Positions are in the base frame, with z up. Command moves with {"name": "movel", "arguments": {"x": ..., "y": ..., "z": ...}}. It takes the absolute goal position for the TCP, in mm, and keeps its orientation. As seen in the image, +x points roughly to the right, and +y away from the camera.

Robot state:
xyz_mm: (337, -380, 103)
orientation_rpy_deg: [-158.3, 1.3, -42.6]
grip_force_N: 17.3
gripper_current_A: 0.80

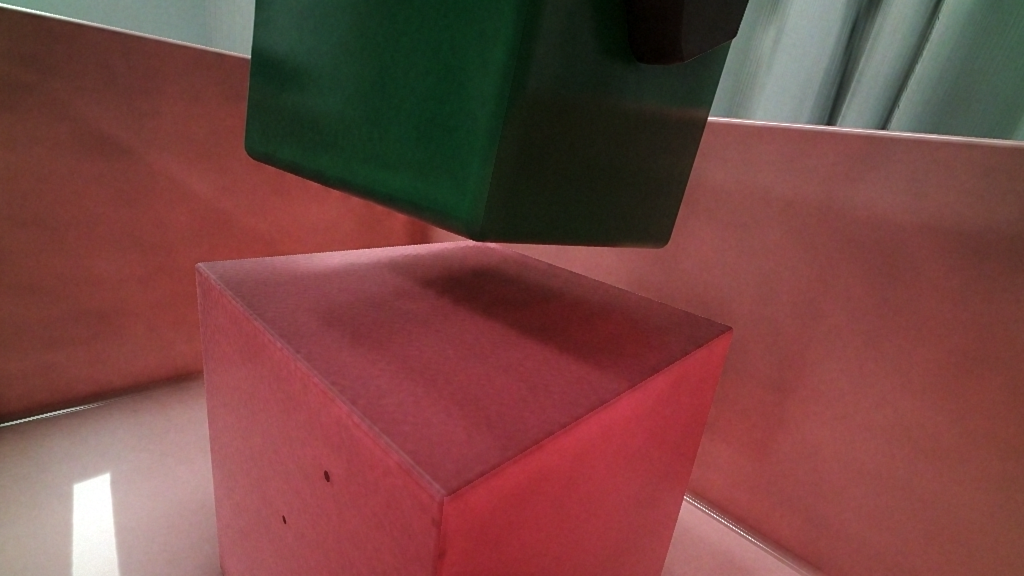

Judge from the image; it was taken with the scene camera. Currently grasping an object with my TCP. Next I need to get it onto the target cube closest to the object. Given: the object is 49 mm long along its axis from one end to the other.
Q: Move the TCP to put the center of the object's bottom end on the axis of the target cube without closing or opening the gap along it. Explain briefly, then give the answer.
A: Now at (337, -380, 103)
Move by (2, -6, 0)
x: 337 + 2 = 339
y: -380 - 6 = -386
z: 103 + 0 = 103
Answer: {"name": "movel", "arguments": {"x": 339, "y": -386, "z": 103}}

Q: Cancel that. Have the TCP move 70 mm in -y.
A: {"name": "movel", "arguments": {"x": 337, "y": -450, "z": 103}}
